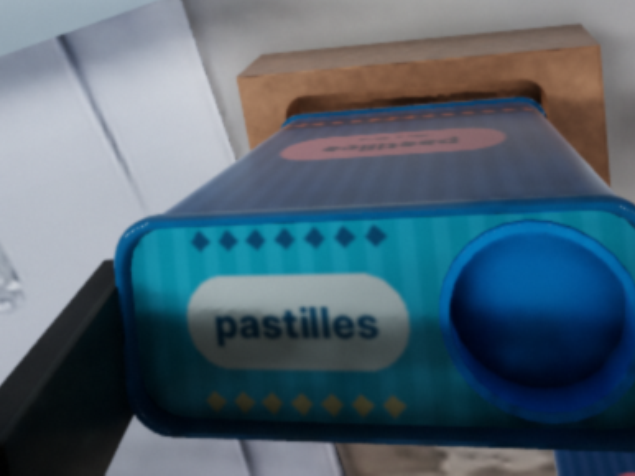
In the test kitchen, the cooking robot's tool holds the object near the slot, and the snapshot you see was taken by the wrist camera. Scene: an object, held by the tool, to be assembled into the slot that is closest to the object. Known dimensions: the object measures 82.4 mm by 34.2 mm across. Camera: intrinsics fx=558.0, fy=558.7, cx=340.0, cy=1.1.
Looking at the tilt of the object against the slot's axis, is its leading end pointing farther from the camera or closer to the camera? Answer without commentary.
Farther

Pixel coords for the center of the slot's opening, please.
(414, 142)

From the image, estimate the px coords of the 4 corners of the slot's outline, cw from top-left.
(282, 97), (545, 77), (556, 190), (300, 199)

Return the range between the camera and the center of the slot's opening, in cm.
19.4 cm

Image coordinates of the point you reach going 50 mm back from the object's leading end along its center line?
(397, 219)

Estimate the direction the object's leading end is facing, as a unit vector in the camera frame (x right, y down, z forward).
[0.19, 0.02, 0.98]

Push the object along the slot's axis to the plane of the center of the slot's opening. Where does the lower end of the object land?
(414, 140)

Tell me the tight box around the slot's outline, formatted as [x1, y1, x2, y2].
[282, 77, 556, 199]

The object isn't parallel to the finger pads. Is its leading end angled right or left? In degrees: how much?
Right, 7 deg

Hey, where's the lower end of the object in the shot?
(411, 160)

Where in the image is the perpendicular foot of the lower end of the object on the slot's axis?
(411, 162)
